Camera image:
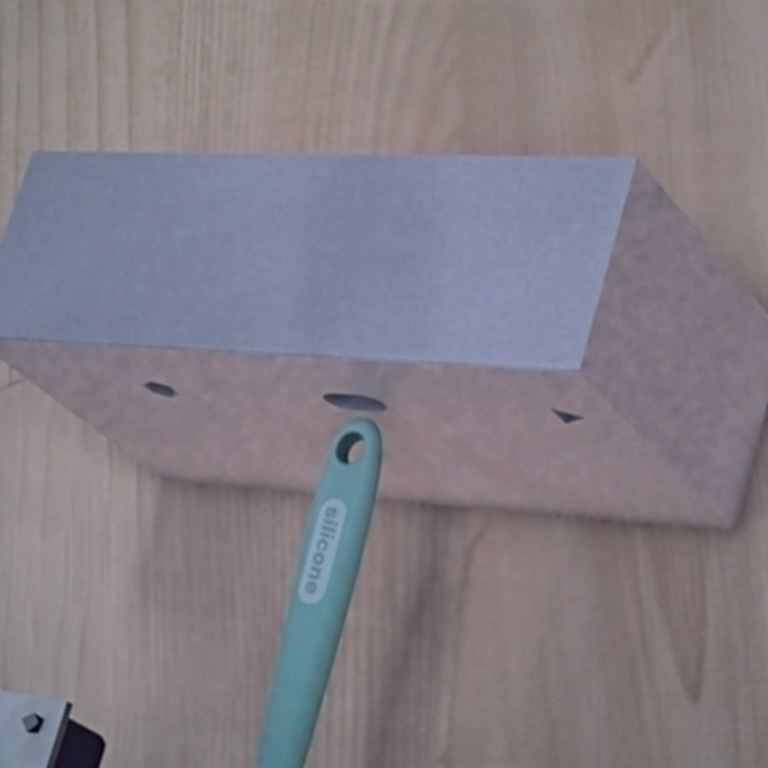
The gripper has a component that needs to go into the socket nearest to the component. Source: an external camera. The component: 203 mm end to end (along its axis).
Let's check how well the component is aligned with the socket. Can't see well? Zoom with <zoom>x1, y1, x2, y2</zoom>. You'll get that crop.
<zoom>170, 330, 480, 640</zoom>
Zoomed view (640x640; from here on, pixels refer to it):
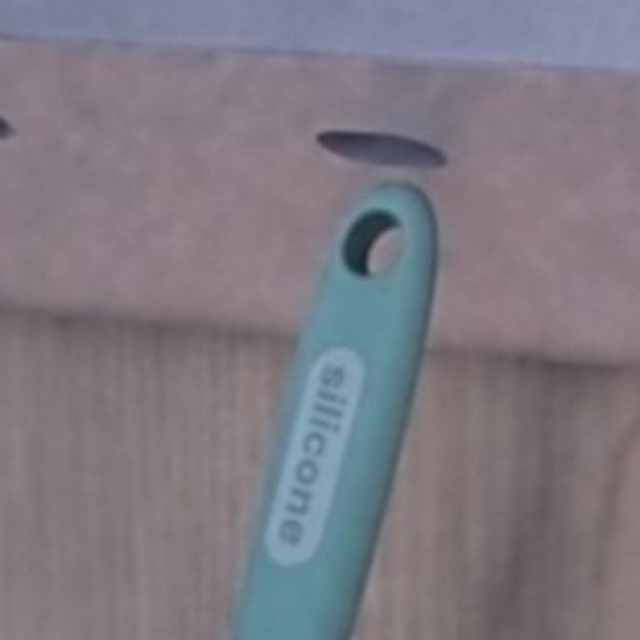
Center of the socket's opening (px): (381, 149)
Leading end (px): (402, 182)
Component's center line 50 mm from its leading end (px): (293, 624)
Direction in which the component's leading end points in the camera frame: [0.23, -0.94, 0.25]
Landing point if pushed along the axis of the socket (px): (408, 160)
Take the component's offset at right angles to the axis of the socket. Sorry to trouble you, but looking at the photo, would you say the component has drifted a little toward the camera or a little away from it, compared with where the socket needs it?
away
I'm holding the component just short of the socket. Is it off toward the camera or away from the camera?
It's off away from the camera.
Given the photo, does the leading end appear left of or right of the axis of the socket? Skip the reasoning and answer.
Right
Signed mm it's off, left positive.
-3.2 mm
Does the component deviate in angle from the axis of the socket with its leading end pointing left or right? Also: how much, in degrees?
Left, 3 degrees
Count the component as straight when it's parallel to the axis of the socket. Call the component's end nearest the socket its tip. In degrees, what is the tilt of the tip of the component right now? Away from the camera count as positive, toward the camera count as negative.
-5°
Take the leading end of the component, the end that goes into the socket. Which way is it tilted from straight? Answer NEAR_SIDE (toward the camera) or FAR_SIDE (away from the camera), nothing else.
NEAR_SIDE
